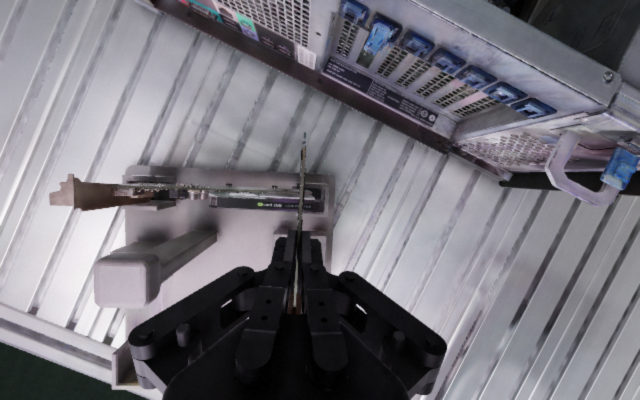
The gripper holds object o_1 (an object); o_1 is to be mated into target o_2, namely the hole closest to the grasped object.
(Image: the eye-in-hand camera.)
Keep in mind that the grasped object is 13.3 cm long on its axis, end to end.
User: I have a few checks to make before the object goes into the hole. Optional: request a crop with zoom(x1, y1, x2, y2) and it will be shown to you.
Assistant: zoom(170, 140, 390, 360)
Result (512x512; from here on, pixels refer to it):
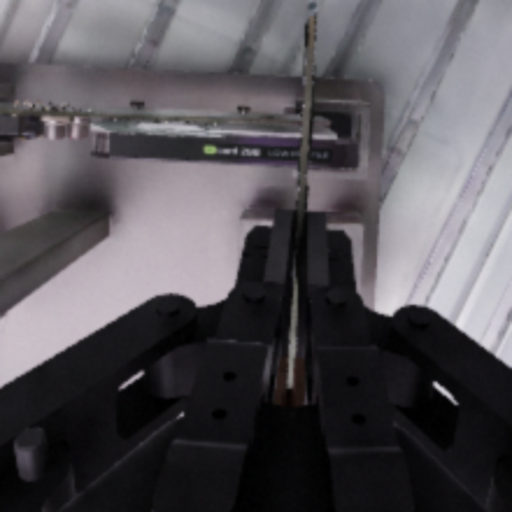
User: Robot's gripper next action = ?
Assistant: Swing the object's back end 18 degrees farther from the camera, pivoting on its leading end. Move the object 6 mm farther from the camera. Then push it straight in.
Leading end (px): (291, 348)
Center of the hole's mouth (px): (289, 390)
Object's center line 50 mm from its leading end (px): (297, 252)
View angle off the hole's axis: 50 degrees
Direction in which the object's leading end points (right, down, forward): [-0.09, 0.77, 0.63]
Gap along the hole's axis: 24 mm
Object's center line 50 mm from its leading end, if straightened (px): (298, 220)
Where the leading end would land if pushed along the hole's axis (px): (288, 402)
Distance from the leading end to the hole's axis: 6 mm
